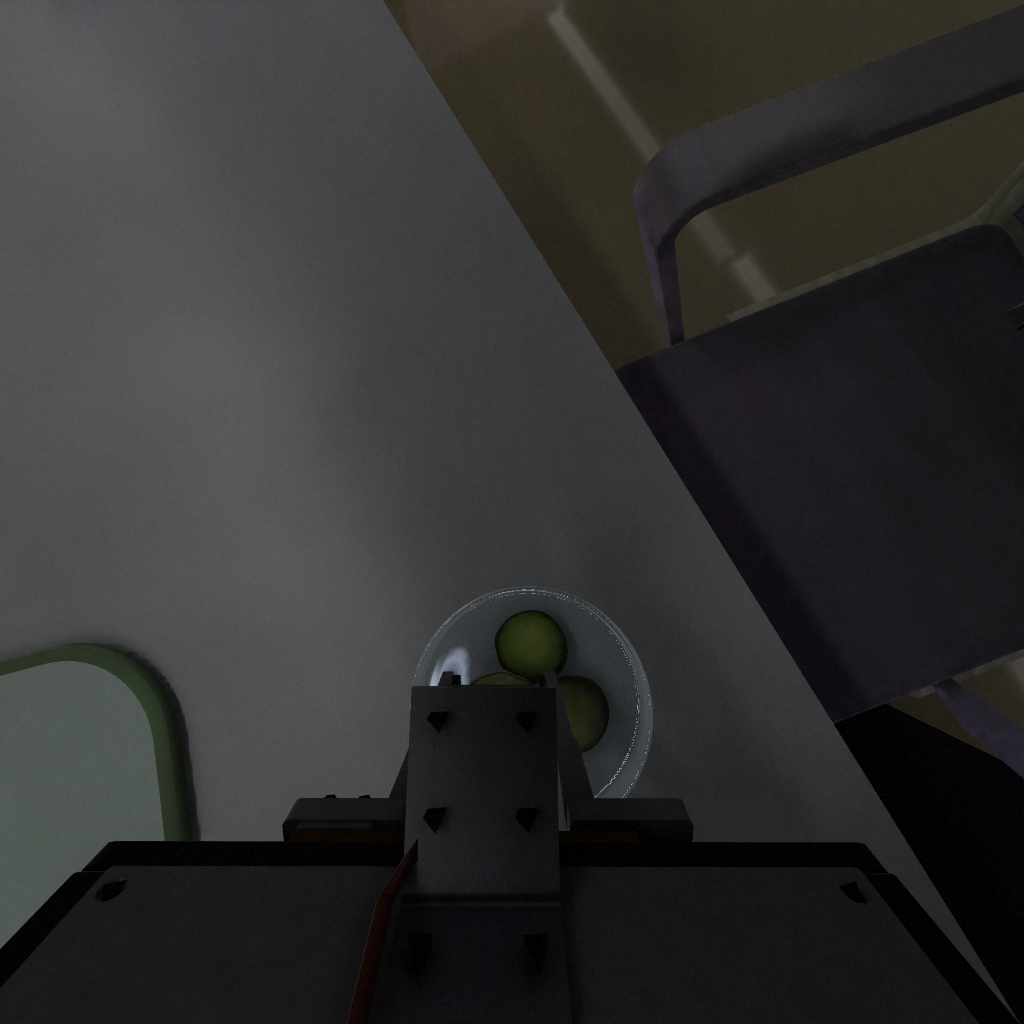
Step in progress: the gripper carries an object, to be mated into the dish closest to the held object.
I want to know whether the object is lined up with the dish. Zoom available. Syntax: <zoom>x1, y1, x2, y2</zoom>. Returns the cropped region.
<zoom>190, 480, 720, 1010</zoom>
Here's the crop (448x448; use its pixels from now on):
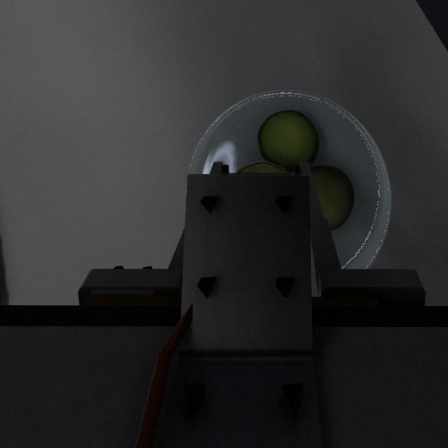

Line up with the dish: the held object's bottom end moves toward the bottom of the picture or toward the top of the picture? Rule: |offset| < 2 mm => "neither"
neither

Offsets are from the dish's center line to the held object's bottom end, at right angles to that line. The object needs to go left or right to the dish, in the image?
Right
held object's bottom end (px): (261, 193)
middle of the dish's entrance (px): (286, 194)
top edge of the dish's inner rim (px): (285, 93)
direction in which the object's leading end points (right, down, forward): [0.00, 0.16, 0.99]
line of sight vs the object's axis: 13°
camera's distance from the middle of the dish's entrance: 20.7 cm

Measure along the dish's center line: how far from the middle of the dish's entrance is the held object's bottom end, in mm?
Hard to tell from nearly end-on: probably 0 to 18 mm. A look from the side would help.
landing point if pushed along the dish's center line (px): (261, 192)
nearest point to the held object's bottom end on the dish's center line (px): (286, 196)
